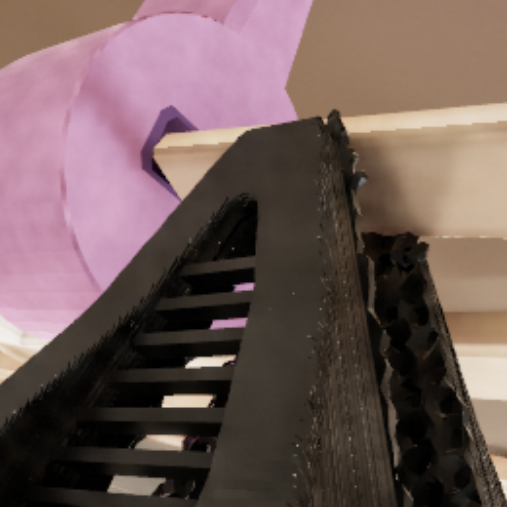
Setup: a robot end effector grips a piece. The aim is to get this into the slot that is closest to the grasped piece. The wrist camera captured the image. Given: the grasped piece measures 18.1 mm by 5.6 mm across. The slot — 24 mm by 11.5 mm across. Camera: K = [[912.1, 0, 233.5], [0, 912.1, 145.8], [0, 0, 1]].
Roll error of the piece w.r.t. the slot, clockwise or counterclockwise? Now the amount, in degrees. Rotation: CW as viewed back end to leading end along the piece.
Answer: 15 degrees clockwise
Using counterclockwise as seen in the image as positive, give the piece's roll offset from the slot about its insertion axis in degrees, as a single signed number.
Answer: -15
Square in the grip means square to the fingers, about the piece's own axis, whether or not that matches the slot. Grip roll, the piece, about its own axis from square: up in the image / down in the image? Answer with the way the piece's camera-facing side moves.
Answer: Up
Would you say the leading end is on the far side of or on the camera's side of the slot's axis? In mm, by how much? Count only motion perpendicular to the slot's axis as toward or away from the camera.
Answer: 11.5 mm to the camera's side
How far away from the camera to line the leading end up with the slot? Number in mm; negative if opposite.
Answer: 11.5
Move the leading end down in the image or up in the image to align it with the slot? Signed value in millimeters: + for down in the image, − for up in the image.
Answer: -0.7
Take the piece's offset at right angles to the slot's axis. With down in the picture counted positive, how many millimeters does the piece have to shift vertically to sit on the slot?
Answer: -0.7 mm
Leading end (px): [187, 184]
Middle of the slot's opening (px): [203, 177]
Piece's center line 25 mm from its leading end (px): [304, 180]
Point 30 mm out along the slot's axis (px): [335, 159]
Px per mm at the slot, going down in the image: 5.6
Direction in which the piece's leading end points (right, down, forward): [-0.71, 0.05, 0.70]
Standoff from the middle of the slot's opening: 8.0 mm
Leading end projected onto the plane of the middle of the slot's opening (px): [156, 188]
